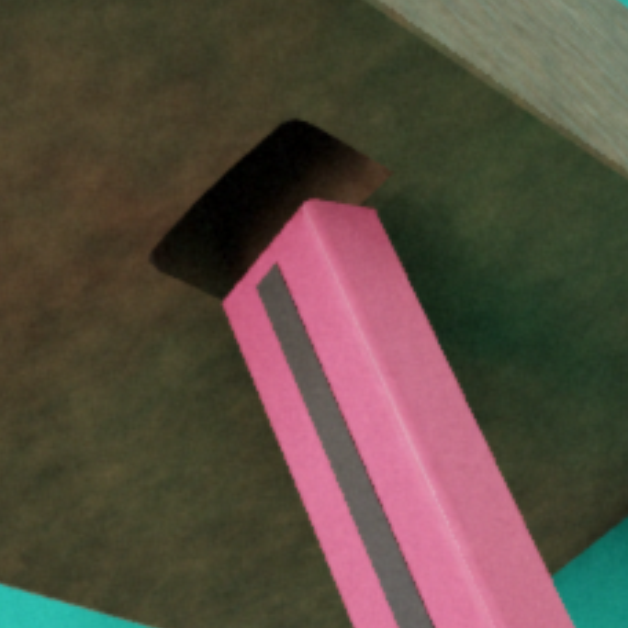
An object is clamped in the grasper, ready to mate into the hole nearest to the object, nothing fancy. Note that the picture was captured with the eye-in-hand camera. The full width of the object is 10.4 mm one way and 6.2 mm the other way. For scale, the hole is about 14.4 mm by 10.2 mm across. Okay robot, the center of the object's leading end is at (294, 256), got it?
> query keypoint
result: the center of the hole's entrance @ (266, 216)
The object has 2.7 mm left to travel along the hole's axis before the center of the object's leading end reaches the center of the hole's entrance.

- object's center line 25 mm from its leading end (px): (440, 589)
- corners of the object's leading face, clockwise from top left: (301, 196), (374, 209), (287, 310), (215, 302)
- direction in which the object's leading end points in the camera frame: [-0.34, -0.77, 0.54]
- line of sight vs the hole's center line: 47°
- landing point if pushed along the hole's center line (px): (281, 227)

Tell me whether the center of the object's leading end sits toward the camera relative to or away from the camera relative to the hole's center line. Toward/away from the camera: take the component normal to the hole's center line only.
away

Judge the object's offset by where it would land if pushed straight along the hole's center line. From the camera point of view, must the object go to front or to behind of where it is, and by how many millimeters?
To front, 2 mm

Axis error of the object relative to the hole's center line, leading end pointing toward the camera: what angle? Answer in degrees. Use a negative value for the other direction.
8

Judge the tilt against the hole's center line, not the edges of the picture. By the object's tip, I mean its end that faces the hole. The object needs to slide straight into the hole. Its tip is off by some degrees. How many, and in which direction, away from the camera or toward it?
8 degrees, toward the camera.

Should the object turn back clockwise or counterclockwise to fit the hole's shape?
clockwise

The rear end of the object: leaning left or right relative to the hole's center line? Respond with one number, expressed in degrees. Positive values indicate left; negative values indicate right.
0
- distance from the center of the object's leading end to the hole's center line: 2 mm
